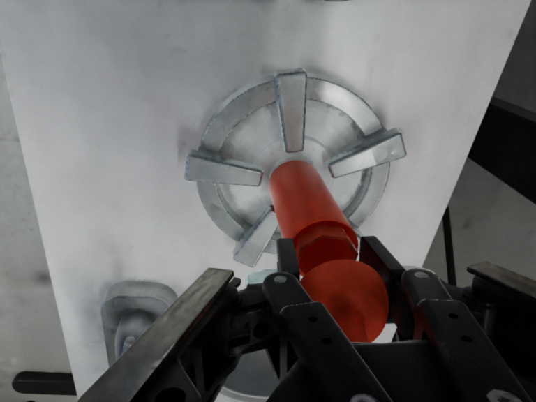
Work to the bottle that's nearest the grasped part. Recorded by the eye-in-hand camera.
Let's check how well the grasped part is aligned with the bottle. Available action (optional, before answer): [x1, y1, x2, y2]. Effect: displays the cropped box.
[230, 130, 450, 350]
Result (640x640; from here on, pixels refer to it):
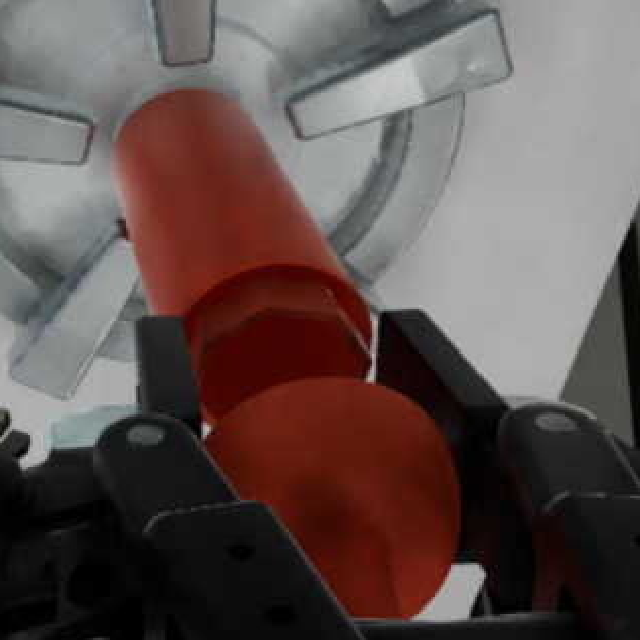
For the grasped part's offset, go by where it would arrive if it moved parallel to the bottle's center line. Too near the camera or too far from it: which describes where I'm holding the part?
Too near the camera.
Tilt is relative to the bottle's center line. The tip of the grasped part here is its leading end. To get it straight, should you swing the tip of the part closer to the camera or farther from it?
closer
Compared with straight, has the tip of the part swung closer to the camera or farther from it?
farther
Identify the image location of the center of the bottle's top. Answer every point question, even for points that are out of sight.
(280, 381)
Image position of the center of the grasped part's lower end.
(317, 492)
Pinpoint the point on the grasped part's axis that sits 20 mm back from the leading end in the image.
(353, 603)
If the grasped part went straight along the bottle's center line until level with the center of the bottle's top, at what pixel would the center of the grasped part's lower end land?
(270, 351)
